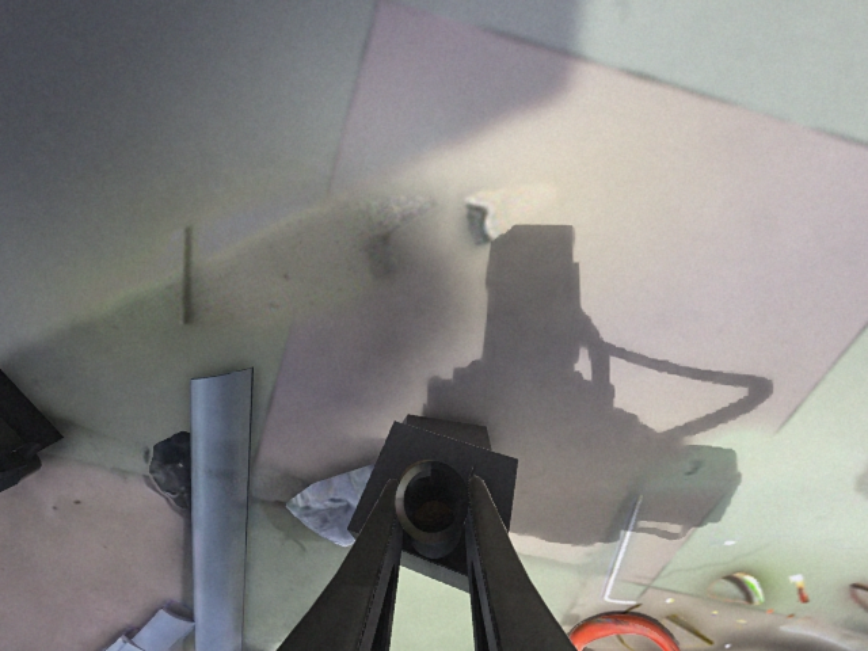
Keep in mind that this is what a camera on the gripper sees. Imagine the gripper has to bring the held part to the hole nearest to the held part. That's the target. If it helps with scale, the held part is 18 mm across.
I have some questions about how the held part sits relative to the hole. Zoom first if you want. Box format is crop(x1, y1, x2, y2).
crop(330, 430, 540, 640)
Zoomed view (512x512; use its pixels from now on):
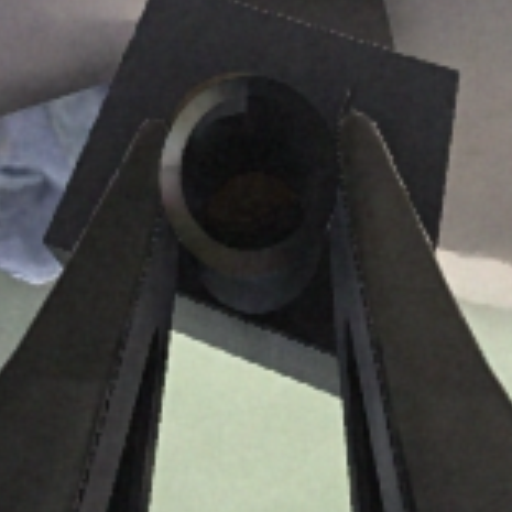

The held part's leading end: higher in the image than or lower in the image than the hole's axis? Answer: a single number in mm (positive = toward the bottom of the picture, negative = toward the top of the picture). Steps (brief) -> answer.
Leading end at (255, 230), hole at (236, 147)
Gap along the axis ≈ 1.7 mm
Pushed straight in, it lands at (255, 234)
Its miss has a component of 86.5 px toward the bottom of the picture
Scale that way ≈ 7.88 px/mm
Offset = 86.5 / 7.88 = 11.0 mm
=> +11.0

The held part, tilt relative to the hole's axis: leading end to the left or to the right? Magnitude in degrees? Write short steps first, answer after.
Leading end at (255, 230)
30 mm back along its center line: (250, 180)
If it were straight, that would be at (260, 163)
The difference has a component of 9.9 px to the left
At about 9.38 px/mm, that's 9.9 / 9.38 = 1.1 mm
Its rear end leans asin(1.1 / 30) = 2° that way, so its leading end points to the right
=> Right, 2°

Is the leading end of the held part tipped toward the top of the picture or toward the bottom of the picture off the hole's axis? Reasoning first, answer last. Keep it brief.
Leading end at (255, 230)
30 mm back along its center line: (250, 180)
If it were straight, that would be at (260, 163)
The difference has a component of 17.3 px toward the bottom of the picture
At about 10.34 px/mm, that's 17.3 / 10.34 = 1.7 mm
Its rear end leans asin(1.7 / 30) = 3° that way, so its leading end points toward the top of the picture
=> Up

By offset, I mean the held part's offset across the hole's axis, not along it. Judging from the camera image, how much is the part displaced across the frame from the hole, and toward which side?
2.8 mm toward the right

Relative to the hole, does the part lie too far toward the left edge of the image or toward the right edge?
It lies too far toward the right edge.
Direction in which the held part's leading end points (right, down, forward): [0.02, 0.65, 0.76]
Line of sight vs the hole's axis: 17°
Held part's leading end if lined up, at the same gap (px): (236, 143)
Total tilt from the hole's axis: 4°
